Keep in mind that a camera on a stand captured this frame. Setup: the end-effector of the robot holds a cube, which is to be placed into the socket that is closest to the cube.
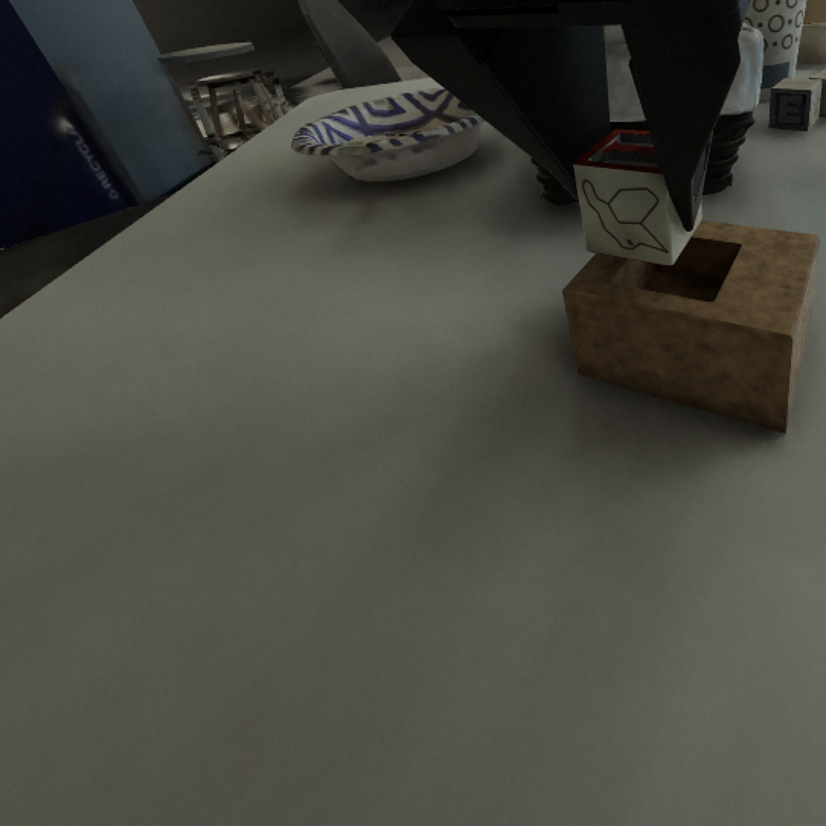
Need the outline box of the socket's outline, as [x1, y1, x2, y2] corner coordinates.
[608, 230, 742, 303]
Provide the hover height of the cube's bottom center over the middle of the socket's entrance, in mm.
10 mm
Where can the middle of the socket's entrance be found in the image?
(678, 262)
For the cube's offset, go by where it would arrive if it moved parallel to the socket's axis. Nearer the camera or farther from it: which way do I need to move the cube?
Nearer the camera.
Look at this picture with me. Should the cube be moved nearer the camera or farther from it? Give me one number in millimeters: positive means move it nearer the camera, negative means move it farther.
+3 mm
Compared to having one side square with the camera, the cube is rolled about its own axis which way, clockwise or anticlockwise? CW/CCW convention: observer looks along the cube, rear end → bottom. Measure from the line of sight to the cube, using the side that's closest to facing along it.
Clockwise
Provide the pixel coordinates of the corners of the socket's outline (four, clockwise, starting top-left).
(650, 230), (742, 244), (713, 303), (608, 282)
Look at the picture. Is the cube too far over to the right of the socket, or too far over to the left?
left
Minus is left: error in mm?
-10 mm
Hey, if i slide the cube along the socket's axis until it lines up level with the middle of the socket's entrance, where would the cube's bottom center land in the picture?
(648, 260)
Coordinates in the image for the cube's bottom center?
(646, 234)
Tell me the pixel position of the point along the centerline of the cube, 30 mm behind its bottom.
(638, 150)
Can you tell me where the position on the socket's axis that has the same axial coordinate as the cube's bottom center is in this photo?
(676, 236)
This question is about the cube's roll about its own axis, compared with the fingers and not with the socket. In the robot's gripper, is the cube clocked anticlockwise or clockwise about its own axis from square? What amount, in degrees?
Clockwise, 1 degree
